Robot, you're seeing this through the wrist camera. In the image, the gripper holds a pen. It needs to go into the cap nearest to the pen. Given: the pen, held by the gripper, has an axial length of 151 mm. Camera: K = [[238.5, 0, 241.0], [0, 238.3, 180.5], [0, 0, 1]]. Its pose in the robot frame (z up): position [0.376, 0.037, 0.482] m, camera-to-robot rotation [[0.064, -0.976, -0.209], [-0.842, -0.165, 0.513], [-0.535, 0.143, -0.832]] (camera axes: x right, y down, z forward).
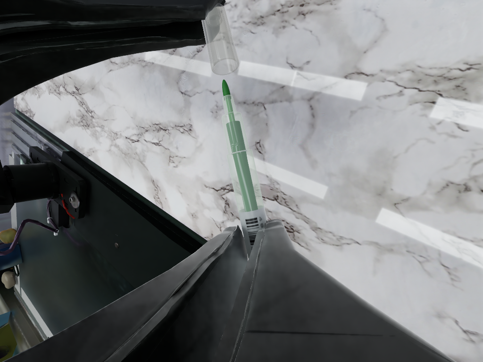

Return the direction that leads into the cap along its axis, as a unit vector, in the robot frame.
[0.91, 0.41, -0.11]
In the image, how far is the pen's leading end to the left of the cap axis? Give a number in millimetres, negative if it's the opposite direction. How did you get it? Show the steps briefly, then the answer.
Leading end at x=223, y=79, cap at x=225, y=66
Gap along the axis ≈ 4.6 mm
Pushed straight in, it lands at x=220, y=68
Its miss has a component of 4.8 px left
Scale that way ≈ 2.74 px/mm
Offset = 4.8 / 2.74 = 1.8 mm
Answer: +1.8
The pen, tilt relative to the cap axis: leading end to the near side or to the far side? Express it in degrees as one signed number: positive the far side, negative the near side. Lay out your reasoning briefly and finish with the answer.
If it were straight, the pen would be seen about 60° from end-on
It's seen about 69° from end-on
Its rear end leans 69 - 60 = 9° to the far side, so its leading end points to the near side
Answer: -9
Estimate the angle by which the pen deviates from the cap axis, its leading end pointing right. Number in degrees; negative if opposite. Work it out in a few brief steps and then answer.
Leading end at x=223, y=79
50 mm back along its center line: x=252, y=213
If it were straight, that would be at x=255, y=214
The difference has a component of 3.4 px left
At about 2.82 px/mm, that's 3.4 / 2.82 = 1.2 mm
Its rear end leans asin(1.2 / 50) = 1° that way, so its leading end points right
Answer: +1
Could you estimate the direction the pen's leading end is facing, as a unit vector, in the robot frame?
[0.95, 0.32, 0.00]
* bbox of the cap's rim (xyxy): [214, 59, 236, 73]
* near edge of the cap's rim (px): x=224, y=59
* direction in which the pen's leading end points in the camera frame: [-0.21, -0.98, -0.04]
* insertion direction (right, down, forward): [-0.23, -0.97, 0.12]
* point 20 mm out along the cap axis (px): x=237, y=118
